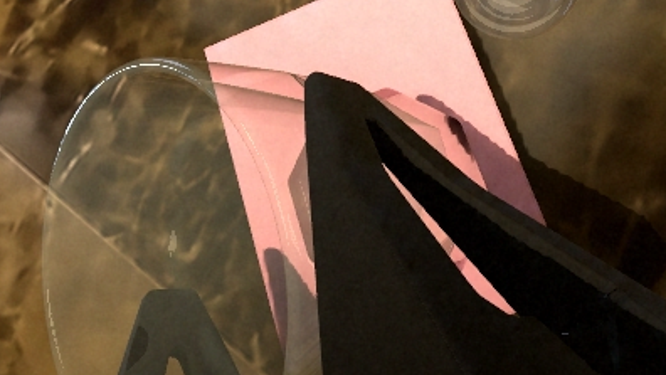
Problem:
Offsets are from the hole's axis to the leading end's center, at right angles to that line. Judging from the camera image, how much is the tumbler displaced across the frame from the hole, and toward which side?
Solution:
3.5 mm toward the right

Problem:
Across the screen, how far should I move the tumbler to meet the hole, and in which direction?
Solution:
3.5 mm to the left

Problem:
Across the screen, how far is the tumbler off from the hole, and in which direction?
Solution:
3.5 mm to the right

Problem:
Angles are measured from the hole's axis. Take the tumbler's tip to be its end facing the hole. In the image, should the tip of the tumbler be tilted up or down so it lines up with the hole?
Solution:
down

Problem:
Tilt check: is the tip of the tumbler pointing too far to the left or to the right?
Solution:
right

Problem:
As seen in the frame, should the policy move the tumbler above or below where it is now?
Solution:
Below

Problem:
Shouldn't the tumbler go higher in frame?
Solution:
No
